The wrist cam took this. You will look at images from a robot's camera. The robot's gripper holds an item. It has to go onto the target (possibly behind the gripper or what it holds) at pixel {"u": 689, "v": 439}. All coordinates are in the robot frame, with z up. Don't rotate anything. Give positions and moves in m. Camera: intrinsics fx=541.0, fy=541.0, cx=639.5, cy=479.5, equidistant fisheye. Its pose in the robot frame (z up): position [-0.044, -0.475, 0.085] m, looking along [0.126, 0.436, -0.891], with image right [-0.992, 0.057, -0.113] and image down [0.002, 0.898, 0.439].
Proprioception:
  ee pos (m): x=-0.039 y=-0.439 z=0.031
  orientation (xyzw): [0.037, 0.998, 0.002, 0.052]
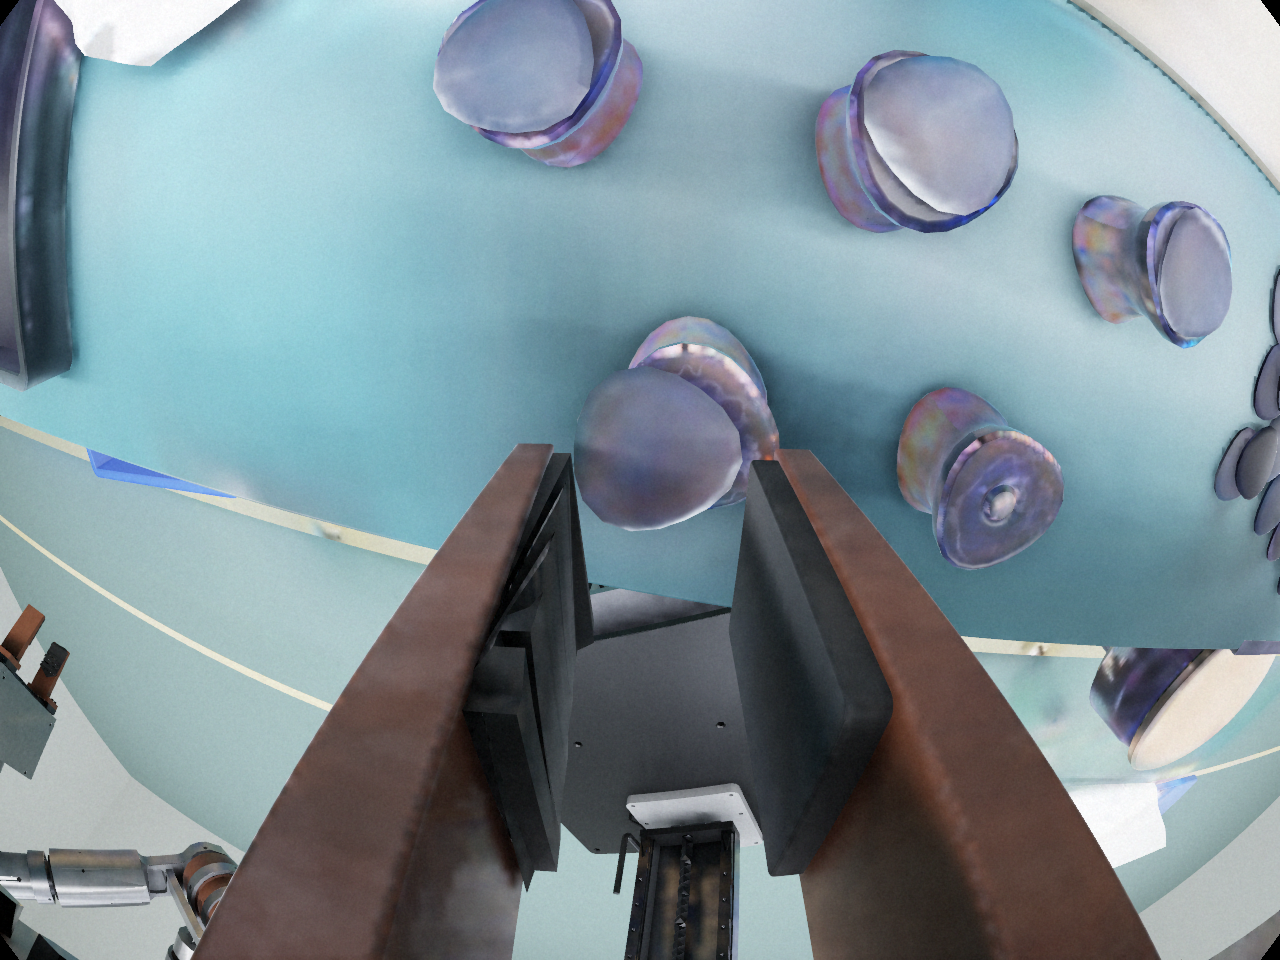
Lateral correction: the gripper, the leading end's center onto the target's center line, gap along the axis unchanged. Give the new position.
x=-0.043 y=-0.439 z=0.031
